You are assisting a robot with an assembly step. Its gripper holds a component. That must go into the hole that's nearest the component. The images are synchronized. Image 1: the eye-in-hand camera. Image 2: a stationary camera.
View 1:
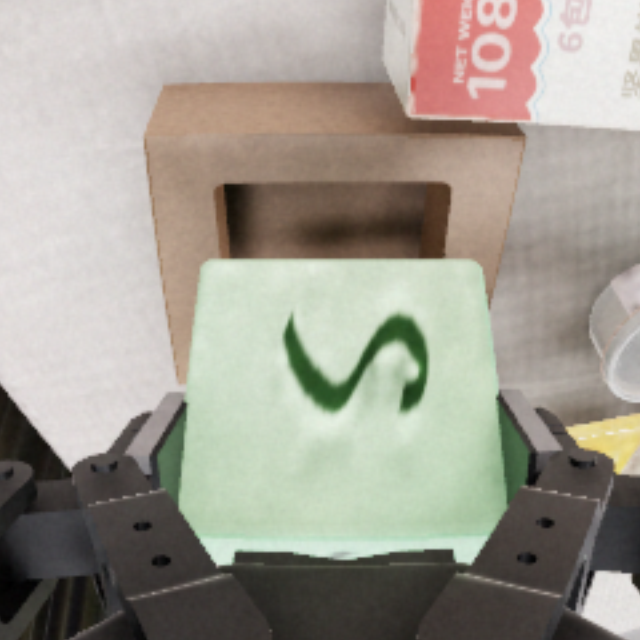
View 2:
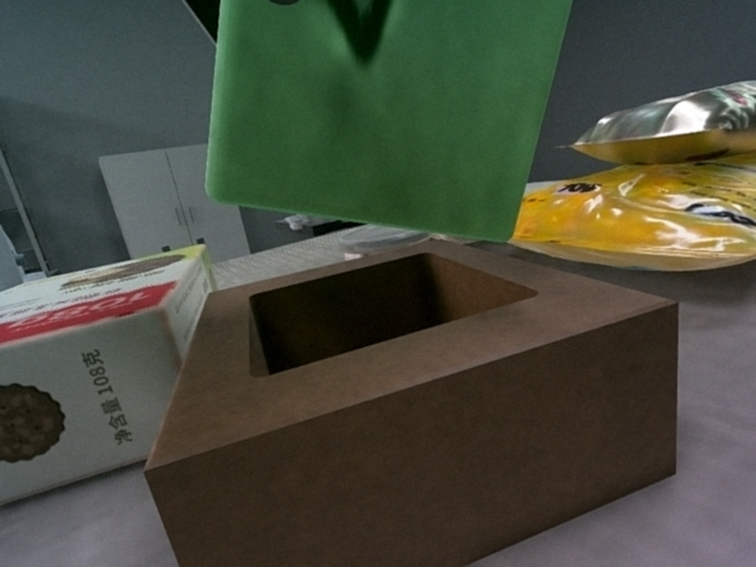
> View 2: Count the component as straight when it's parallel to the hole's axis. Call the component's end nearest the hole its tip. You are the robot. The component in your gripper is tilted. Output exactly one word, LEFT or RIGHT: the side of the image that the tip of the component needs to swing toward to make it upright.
RIGHT
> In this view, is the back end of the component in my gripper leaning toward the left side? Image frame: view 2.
No
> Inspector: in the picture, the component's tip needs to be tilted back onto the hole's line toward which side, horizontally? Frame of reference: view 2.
Right
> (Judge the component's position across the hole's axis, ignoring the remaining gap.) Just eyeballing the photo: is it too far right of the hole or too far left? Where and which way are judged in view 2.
It's too far left.
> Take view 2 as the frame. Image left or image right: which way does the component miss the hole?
Image left
